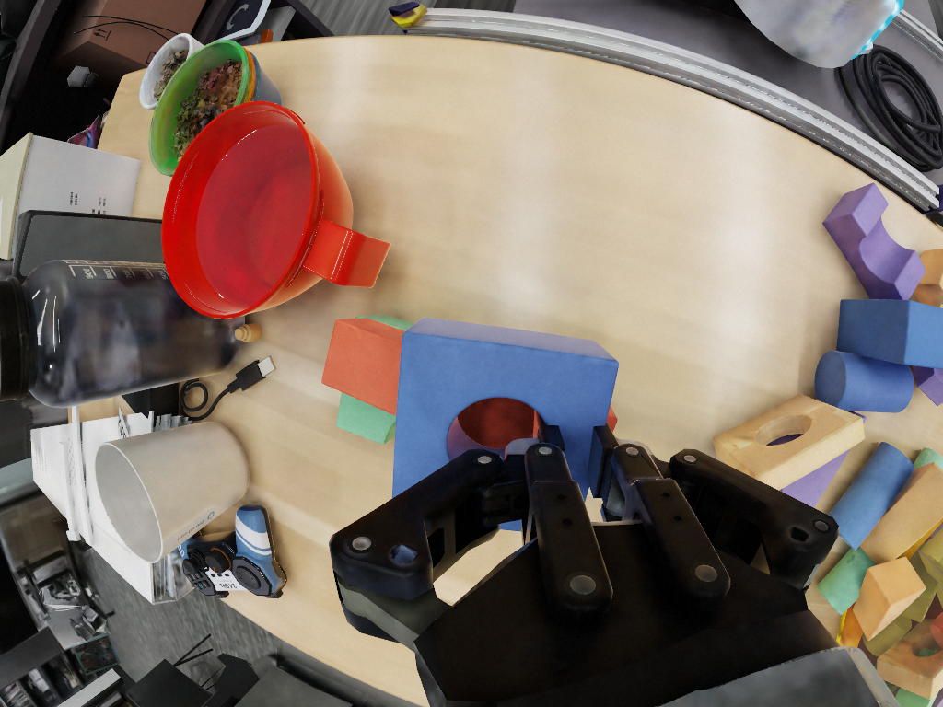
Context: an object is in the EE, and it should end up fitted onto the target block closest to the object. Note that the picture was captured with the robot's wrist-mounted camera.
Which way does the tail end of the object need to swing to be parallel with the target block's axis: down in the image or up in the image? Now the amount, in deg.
7° up

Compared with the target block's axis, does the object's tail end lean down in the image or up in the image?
Down

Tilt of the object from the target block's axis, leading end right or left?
Left

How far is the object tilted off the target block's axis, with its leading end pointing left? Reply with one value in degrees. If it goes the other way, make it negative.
9
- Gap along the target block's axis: 11.4 mm
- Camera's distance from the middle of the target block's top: 19.8 cm

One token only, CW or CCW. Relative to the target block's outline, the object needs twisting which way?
CW

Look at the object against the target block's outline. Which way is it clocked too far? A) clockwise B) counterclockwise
B
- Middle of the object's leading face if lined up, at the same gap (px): (450, 408)
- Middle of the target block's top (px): (456, 403)
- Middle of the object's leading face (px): (498, 410)
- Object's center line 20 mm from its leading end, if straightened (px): (490, 422)
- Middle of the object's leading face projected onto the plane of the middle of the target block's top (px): (502, 404)
